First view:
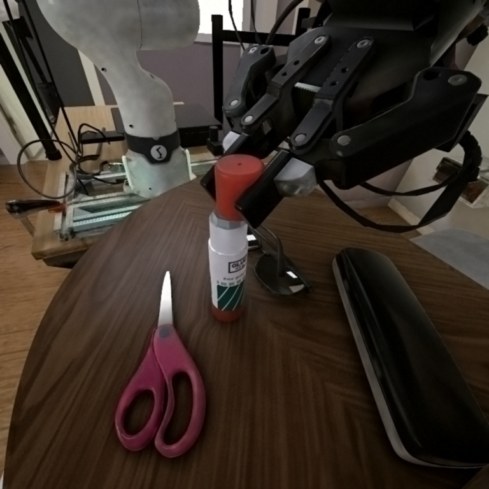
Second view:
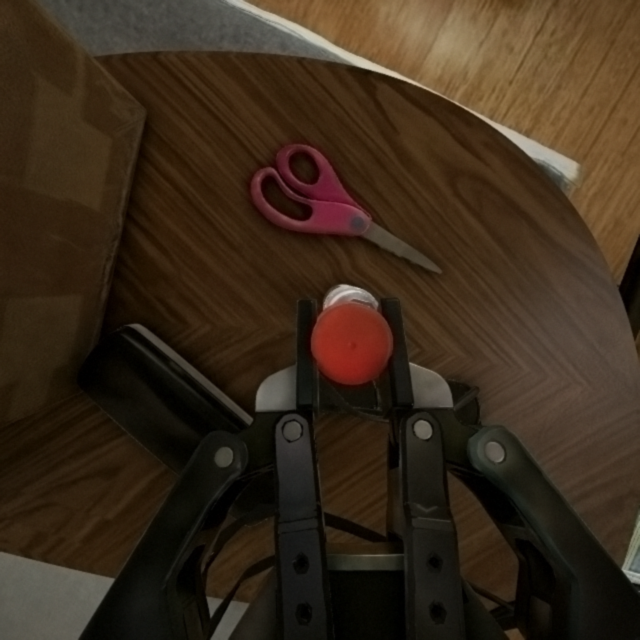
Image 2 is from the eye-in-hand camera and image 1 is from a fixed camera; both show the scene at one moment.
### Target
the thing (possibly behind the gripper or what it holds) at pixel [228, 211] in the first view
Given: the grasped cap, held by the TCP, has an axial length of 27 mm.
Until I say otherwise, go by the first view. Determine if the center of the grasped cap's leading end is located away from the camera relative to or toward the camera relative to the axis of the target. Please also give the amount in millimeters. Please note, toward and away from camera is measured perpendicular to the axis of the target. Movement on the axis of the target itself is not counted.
0.3 mm toward
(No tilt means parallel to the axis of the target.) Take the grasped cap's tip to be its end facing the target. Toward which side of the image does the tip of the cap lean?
Right
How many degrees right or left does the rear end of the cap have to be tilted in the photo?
2° right.
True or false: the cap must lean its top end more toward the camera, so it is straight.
False
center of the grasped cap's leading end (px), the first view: (239,207)
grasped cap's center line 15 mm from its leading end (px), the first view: (239,184)
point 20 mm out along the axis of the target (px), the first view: (229,180)
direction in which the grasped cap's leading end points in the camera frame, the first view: [-0.03, 0.72, 0.70]
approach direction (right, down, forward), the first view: [-0.05, 0.74, 0.67]
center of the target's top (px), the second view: (357,322)
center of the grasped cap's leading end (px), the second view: (346,335)
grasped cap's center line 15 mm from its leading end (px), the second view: (349,340)
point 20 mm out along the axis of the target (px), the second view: (363,329)
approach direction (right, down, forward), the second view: [0.00, -0.12, 0.99]
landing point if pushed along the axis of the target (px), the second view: (346,333)
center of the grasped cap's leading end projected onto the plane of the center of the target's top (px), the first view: (239,212)
